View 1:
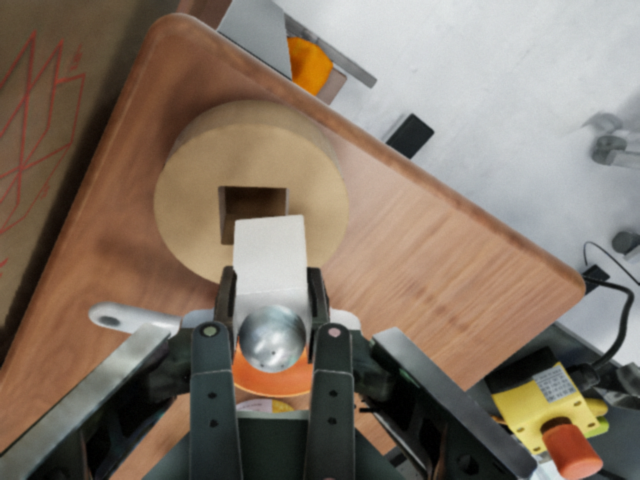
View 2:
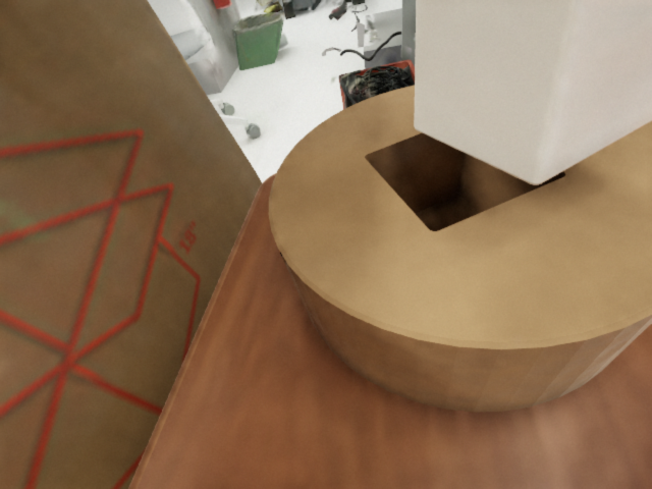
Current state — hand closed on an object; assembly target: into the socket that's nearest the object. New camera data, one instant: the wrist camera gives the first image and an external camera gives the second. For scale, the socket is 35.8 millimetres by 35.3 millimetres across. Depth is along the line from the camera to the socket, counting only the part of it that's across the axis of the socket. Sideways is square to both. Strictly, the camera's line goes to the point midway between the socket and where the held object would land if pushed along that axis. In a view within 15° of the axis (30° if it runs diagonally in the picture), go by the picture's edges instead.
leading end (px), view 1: (272, 245)
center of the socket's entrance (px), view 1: (254, 217)
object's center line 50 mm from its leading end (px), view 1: (272, 308)
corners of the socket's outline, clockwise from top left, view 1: (217, 185), (289, 188), (286, 246), (220, 245)
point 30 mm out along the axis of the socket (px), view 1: (252, 251)
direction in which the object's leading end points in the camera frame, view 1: [-0.09, -0.51, 0.86]
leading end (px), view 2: (523, 123)
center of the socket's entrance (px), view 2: (453, 164)
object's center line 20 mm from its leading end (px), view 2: (543, 17)
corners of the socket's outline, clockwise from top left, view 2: (363, 155), (469, 114), (568, 174), (432, 233)
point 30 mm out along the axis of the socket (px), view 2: (467, 36)
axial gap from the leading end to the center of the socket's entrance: 12.0 mm
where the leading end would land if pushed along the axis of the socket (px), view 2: (512, 168)
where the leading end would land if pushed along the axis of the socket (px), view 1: (272, 232)
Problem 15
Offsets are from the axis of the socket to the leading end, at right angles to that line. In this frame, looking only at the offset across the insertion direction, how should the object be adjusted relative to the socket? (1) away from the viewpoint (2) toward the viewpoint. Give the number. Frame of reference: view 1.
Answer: 2
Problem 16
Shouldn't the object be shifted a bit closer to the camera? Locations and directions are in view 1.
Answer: Yes
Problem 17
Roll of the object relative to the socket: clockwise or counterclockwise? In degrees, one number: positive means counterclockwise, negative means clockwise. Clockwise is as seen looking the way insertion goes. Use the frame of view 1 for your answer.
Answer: 7
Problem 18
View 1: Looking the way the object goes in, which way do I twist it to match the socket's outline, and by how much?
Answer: Clockwise, 7°
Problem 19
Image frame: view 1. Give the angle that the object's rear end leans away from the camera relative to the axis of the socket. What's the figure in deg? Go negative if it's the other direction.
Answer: -4
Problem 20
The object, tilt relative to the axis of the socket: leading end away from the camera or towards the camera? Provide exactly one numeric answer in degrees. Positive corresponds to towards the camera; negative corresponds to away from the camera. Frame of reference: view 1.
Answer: -4
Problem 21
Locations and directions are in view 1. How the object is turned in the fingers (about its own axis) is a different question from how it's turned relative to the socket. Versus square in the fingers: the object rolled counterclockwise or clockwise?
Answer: counterclockwise
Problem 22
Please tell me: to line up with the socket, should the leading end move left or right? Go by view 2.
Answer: left
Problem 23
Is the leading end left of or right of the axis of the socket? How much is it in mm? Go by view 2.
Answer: right, 13.5 mm
